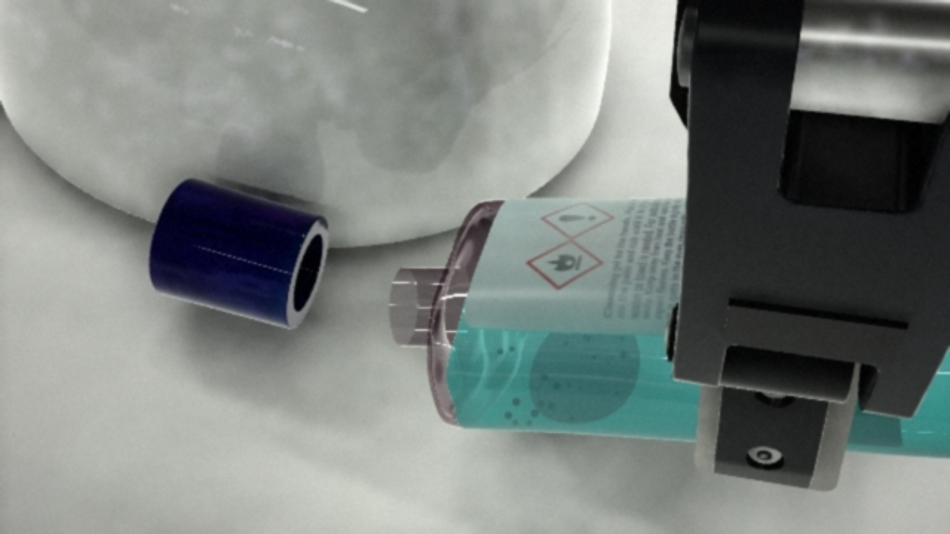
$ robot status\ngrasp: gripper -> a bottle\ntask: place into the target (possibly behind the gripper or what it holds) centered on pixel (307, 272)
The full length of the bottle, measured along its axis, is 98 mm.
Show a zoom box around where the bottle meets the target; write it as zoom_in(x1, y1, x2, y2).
zoom_in(250, 54, 730, 534)
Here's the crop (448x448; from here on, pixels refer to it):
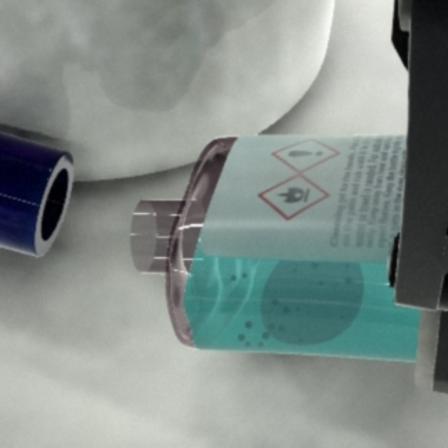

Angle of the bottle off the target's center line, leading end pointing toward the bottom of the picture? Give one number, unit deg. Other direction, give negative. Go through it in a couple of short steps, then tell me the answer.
Leading end at (144, 236)
30 mm back along its center line: (289, 240)
If it were straight, that would be at (288, 273)
The difference has a component of 31.9 px toward the top of the picture
At about 5.1 px/mm, that's 31.9 / 5.1 = 6.3 mm
Its tail end leans asin(6.3 / 30) = 12° that way, so its leading end points toward the bottom of the picture
Final answer: +12

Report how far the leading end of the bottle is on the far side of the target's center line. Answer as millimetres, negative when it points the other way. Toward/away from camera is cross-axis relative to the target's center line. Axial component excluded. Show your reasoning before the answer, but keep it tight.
Leading end at (144, 236), target at (54, 204)
Gap along the axis ≈ 19.1 mm
Pushed straight in, it lands at (54, 212)
Its miss has a component of 2.4 px to the far side
Scale that way ≈ 1.21 px/mm
Offset = 2.4 / 1.21 = 2.0 mm
Final answer: +2.0

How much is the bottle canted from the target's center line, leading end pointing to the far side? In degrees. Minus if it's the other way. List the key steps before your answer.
If it were straight, the bottle would be seen about 81° from end-on
It's seen about 69° from end-on
Its tail end leans 81 - 69 = 12° to the near side, so its leading end points to the far side
Final answer: +12

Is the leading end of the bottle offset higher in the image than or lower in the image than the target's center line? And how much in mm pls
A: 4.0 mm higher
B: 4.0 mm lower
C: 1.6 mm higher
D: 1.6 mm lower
D

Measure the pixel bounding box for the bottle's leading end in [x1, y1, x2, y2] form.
[130, 198, 156, 273]

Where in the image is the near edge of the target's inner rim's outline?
(44, 201)

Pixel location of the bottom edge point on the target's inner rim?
(44, 240)

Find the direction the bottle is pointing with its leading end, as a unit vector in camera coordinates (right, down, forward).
[-0.95, -0.02, 0.30]
